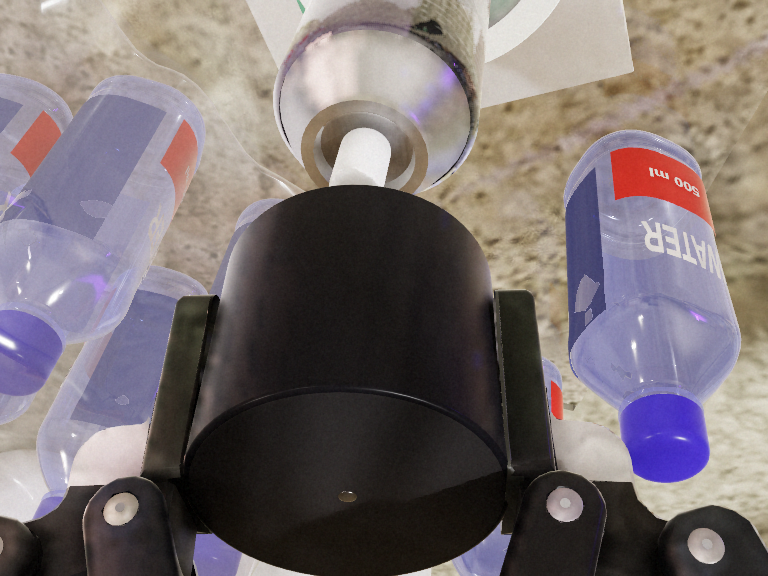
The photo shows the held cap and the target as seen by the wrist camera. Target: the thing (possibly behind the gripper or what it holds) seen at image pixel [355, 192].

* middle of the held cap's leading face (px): x=359, y=291
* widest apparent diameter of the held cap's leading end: 265 px
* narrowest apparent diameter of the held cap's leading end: 194 px
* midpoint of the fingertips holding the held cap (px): x=357, y=310
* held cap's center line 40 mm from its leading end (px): x=348, y=459
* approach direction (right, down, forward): [0.13, -0.68, 0.72]
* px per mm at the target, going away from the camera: 3.6
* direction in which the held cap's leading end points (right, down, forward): [0.02, -0.67, 0.74]
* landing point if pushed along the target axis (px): x=380, y=196
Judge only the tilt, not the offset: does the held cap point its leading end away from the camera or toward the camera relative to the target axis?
away
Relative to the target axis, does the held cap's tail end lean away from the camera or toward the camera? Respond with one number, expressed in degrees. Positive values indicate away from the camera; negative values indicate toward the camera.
-1.8
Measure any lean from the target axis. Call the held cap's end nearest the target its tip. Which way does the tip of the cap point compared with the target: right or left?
Left
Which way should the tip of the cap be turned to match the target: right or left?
Right
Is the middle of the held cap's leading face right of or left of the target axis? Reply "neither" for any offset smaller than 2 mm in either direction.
right
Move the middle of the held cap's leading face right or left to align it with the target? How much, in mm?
left, 5 mm
